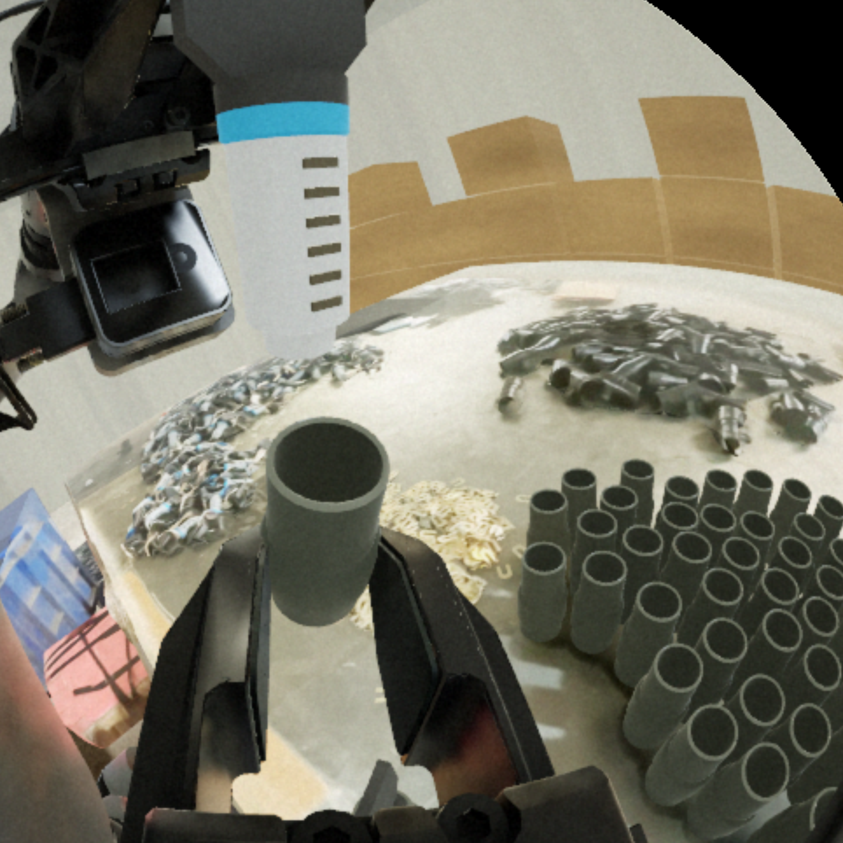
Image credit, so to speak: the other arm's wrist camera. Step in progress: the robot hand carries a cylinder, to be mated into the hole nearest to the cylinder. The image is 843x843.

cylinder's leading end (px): (300, 344)
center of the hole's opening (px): (328, 456)
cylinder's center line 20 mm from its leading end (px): (290, 211)
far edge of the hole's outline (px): (330, 419)
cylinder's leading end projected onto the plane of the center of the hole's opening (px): (297, 428)
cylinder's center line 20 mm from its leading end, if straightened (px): (304, 214)

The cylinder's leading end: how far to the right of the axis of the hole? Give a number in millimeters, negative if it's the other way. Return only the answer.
-5.6

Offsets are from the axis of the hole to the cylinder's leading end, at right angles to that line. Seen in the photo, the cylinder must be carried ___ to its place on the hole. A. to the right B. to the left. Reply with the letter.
A

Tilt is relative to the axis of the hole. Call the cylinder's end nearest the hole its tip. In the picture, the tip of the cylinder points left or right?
right

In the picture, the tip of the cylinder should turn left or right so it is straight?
left

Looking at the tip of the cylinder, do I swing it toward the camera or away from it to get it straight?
Away

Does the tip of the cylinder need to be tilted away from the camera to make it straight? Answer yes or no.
yes

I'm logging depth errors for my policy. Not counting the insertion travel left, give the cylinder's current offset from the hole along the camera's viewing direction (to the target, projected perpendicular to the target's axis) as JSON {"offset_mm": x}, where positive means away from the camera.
{"offset_mm": 6.2}

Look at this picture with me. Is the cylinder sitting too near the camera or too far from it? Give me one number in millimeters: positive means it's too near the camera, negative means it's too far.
-6.2 mm
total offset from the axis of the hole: 8.3 mm
